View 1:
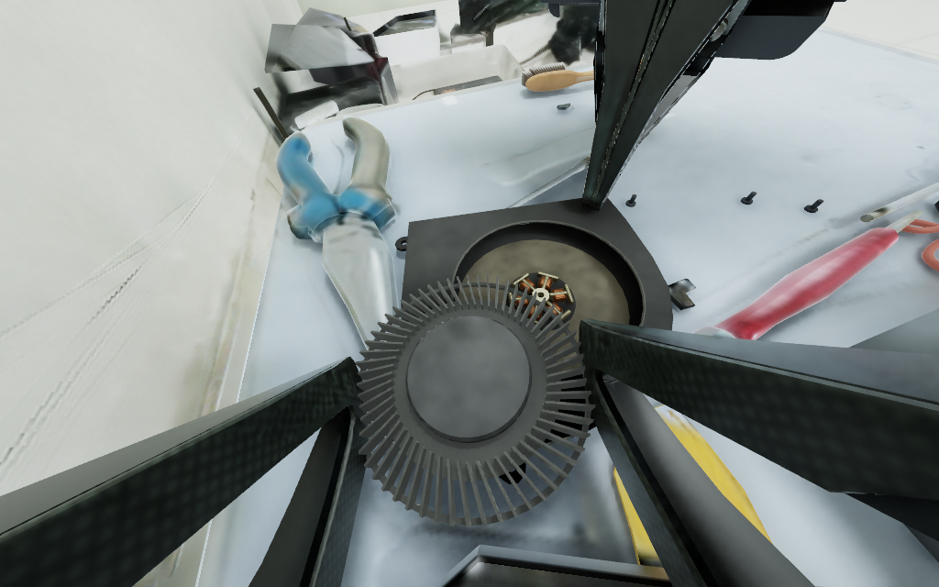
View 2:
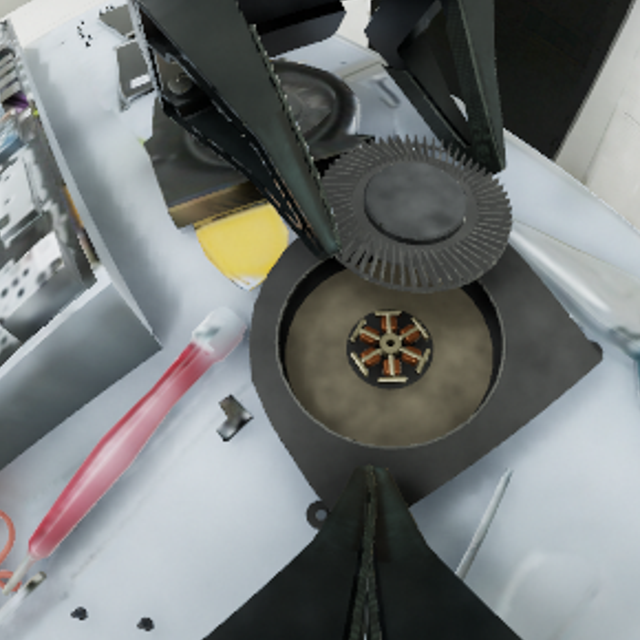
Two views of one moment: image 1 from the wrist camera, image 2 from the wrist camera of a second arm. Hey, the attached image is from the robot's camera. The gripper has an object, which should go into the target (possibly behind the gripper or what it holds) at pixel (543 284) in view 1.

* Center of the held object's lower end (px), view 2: x=414, y=208
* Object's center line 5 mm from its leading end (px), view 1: x=467, y=369
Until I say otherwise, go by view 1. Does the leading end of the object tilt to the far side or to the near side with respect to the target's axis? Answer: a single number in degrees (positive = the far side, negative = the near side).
-1.0
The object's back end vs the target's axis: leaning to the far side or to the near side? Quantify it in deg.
Far side, 1.0°
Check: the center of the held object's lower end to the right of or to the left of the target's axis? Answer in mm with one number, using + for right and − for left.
-19
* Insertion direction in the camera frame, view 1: [0.08, 0.55, 0.83]
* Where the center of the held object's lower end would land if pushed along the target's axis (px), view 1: x=471, y=382
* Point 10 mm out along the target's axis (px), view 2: x=393, y=315
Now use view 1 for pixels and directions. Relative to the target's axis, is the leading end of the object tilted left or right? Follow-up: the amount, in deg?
Right, 1.0°
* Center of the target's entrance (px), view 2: x=391, y=333
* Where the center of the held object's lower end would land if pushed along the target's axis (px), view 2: x=413, y=219
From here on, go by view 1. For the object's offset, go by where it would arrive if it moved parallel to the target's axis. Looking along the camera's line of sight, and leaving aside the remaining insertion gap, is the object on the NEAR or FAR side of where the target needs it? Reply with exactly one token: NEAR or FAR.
NEAR
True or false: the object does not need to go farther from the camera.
False
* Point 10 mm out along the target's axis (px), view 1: x=548, y=265
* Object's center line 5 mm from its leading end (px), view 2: x=416, y=197
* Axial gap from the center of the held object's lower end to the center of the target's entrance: 6 mm
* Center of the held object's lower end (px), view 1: x=469, y=376
